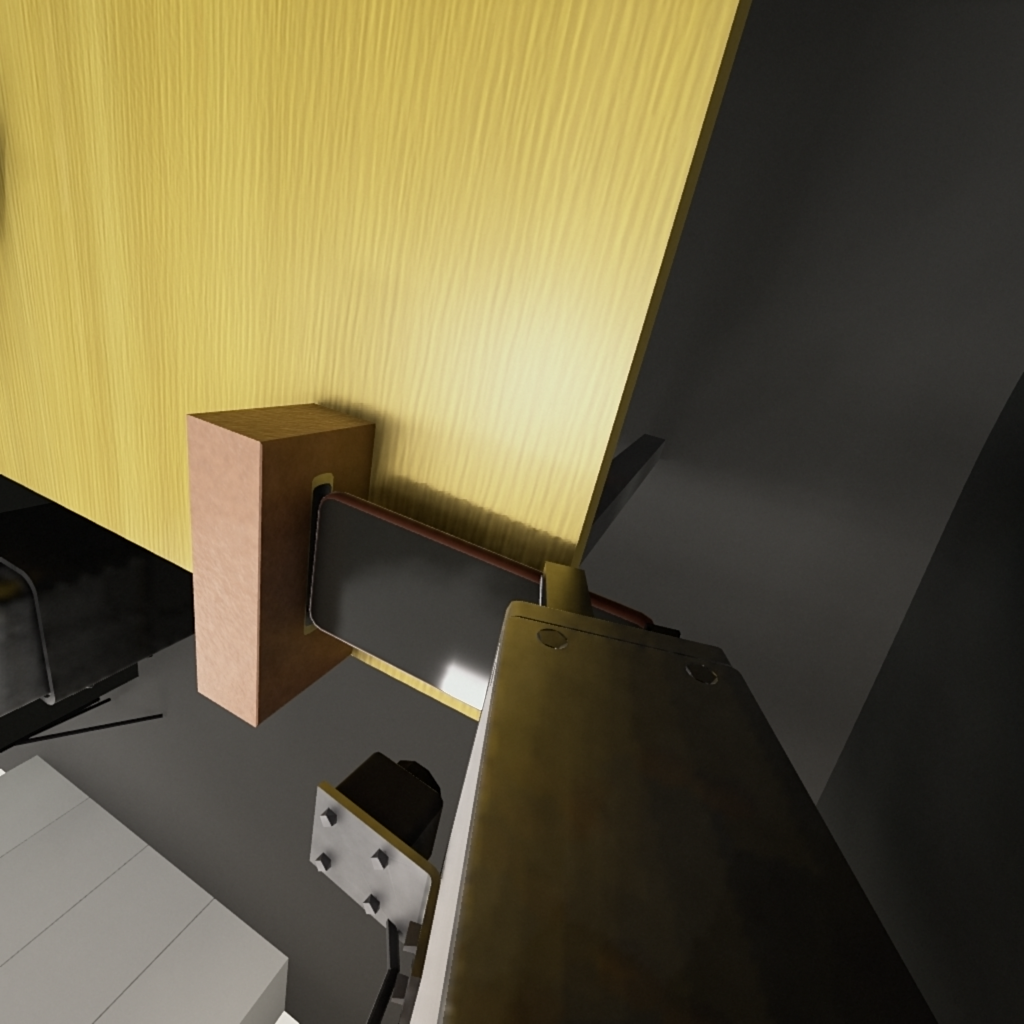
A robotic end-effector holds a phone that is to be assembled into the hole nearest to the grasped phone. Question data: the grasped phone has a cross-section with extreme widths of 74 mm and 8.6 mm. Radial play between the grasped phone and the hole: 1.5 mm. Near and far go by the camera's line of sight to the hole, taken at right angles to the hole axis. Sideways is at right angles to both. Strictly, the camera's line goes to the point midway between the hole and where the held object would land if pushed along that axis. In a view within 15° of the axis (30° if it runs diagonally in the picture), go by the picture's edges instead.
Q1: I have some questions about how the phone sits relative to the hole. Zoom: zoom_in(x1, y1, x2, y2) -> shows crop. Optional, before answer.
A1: zoom_in(220, 420, 540, 740)
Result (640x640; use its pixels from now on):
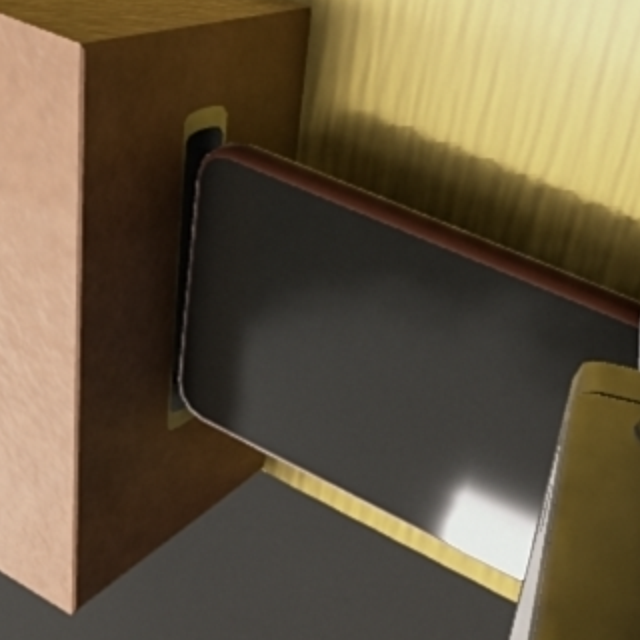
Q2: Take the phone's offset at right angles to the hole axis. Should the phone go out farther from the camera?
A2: Yes
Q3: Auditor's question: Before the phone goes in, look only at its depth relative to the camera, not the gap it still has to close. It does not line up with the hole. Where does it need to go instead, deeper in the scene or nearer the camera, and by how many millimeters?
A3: Deeper in the scene, 2.6 mm
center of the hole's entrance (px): (196, 275)
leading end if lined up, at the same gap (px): (202, 278)
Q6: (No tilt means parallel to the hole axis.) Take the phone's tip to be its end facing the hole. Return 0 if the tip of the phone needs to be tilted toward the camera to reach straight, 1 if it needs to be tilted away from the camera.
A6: 1
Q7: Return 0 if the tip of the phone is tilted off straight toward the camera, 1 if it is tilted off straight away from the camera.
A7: 0
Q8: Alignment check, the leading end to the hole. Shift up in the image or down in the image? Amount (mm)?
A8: down, 0.1 mm
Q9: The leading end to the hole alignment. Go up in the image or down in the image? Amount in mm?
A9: down, 0.1 mm
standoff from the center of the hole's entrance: 2.0 mm
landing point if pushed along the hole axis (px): (190, 272)
